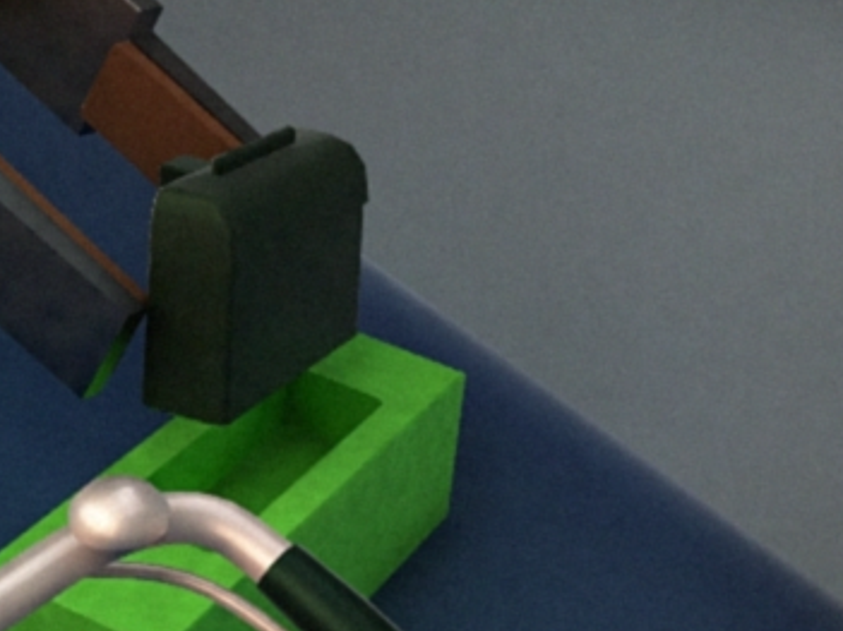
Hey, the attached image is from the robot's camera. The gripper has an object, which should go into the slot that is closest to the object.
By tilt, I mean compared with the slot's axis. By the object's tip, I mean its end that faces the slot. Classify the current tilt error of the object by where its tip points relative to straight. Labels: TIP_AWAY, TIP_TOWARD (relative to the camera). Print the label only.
TIP_TOWARD
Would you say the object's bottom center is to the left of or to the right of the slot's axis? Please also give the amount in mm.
1 mm left
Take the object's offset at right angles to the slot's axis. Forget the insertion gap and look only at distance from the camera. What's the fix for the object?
Move it toward the camera.
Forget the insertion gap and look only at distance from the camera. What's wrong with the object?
Too far from the camera.
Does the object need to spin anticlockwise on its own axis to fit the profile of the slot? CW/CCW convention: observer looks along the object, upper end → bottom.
no
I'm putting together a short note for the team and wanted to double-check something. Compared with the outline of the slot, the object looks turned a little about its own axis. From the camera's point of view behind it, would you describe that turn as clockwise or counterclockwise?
Counterclockwise
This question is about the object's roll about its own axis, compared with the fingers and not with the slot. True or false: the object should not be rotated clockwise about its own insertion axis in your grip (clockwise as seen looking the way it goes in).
False
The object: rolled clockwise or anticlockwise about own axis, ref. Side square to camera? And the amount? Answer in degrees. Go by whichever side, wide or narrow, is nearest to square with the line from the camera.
26.8° clockwise
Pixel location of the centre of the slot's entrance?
(255, 451)
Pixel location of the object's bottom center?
(255, 370)
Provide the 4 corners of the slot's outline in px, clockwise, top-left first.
(107, 508), (290, 363), (386, 401), (213, 555)
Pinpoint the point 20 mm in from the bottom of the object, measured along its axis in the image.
(264, 240)
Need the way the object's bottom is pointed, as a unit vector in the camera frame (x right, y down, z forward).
[-0.12, 0.91, 0.40]
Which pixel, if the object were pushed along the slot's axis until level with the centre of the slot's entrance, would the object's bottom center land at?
(252, 434)
